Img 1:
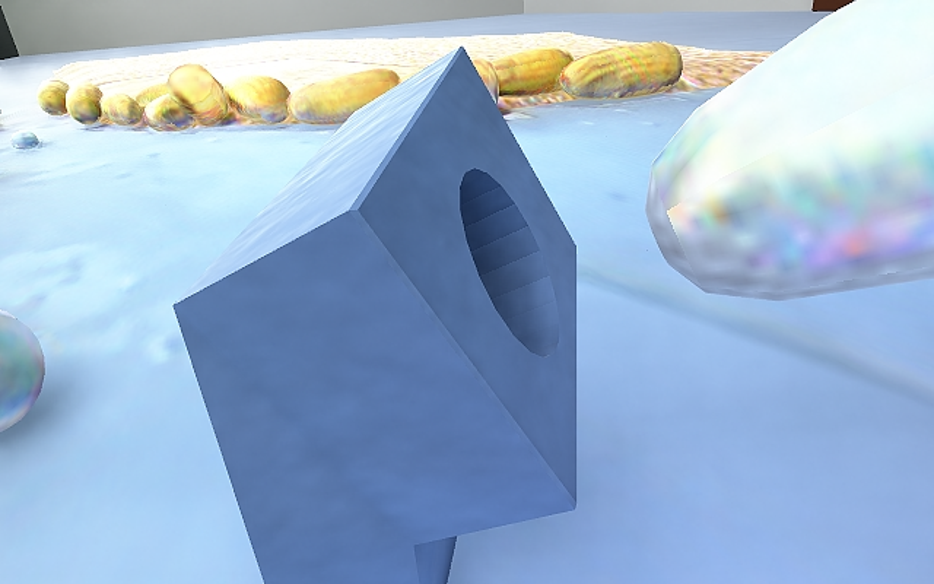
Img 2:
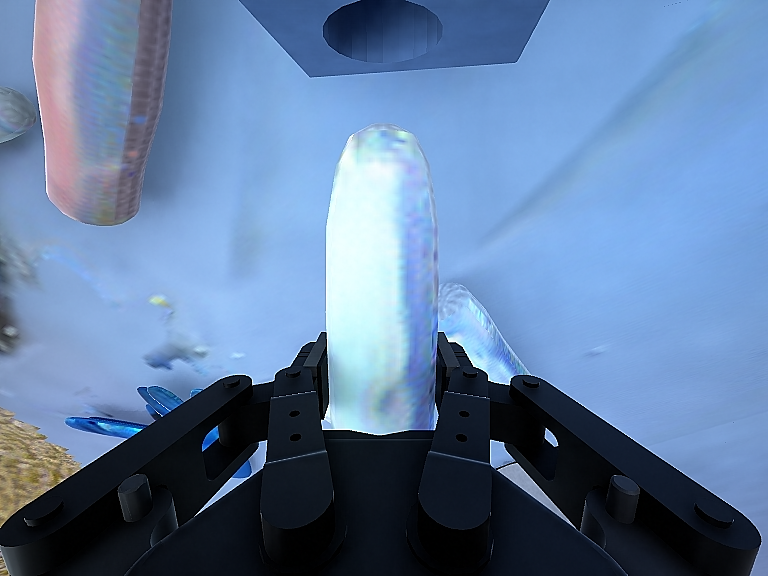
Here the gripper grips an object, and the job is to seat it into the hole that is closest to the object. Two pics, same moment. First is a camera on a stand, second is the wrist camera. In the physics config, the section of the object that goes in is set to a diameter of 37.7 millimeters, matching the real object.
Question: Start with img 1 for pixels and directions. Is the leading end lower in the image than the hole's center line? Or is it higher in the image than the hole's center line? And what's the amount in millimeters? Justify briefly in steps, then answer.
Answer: Leading end at (657, 236), hole at (514, 261)
Gap along the axis ≈ 26.0 mm
Pushed straight in, it lands at (529, 288)
Its miss has a component of 30.8 px toward the bottom of the picture
Scale that way ≈ 5.1 px/mm
Offset = 30.8 / 5.1 = 6.0 mm
Answer: Lower, 6.0 mm

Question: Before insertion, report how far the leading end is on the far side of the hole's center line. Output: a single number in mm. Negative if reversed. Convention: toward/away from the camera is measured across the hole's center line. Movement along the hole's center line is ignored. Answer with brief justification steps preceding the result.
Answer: Img 1: leading end at (657, 236), hole at (514, 261)
Img 2: leading end at (383, 127), hole at (382, 36)
Let g be the gap along the axis, d the offset away from img 1's camera, and s the offset downward in img 1
s ≈ 6.0 mm
In img 1 it looks 25.3 mm out along the axis: 0.95 g + 0.32 d - 0.01 s = 25.3
In img 2 it looks 0.0 mm across the axis (right is positive): 0.94 d - 0.34 s = 0.0
Solving: g = 26.0 mm, d = 2.2 mm
Answer: 2.2
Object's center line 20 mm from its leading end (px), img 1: (775, 188)
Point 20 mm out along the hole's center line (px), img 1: (611, 219)
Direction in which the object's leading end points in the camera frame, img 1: [-0.83, 0.36, 0.42]
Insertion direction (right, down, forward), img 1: [-0.84, 0.35, 0.41]
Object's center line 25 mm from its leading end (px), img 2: (383, 198)
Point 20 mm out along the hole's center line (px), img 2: (383, 103)
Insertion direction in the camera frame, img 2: [-0.01, -0.98, -0.22]
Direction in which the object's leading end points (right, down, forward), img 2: [0.00, -0.98, -0.21]
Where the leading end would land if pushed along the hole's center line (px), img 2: (382, 46)

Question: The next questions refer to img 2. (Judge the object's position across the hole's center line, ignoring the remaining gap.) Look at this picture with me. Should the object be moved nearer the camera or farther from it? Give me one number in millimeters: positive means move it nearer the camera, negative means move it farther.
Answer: +6.4 mm

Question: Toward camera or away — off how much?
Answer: 6.4 mm away from the camera.
